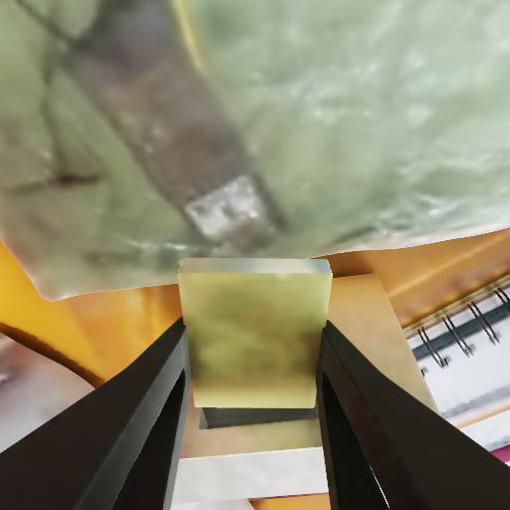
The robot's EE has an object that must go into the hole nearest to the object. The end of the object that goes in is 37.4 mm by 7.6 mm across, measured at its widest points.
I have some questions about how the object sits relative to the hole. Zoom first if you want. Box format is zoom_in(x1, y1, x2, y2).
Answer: zoom_in(150, 210, 380, 440)
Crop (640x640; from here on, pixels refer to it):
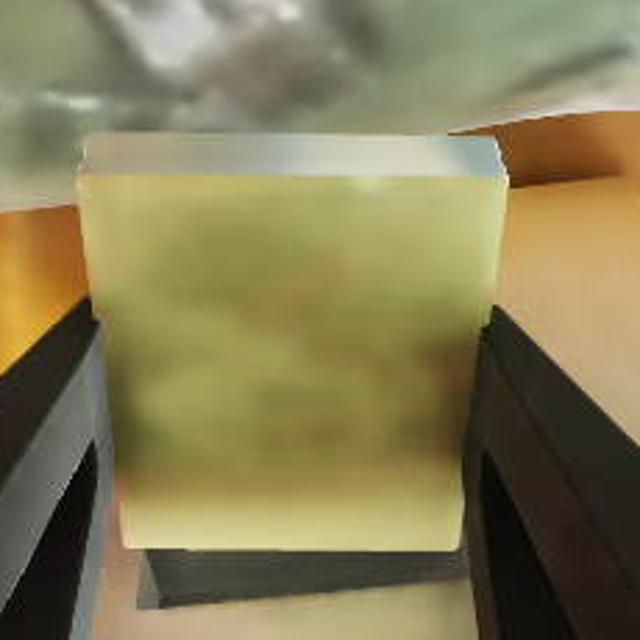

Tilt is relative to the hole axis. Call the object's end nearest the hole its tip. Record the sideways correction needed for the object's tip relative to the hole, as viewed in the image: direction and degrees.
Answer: Right, 9°

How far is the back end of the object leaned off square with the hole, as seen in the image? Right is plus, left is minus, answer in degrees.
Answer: 9°
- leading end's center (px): [290, 526]
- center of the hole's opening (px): [299, 563]
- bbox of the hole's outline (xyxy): [134, 516, 468, 611]
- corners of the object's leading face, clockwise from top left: [131, 497], [450, 500], [458, 555], [122, 553]
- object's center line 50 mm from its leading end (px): [294, 162]
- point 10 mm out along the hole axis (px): [286, 509]
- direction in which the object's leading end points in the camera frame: [-0.01, 0.85, 0.53]
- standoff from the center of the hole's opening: 7.2 mm
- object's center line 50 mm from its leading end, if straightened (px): [210, 173]
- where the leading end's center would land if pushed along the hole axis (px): [299, 564]
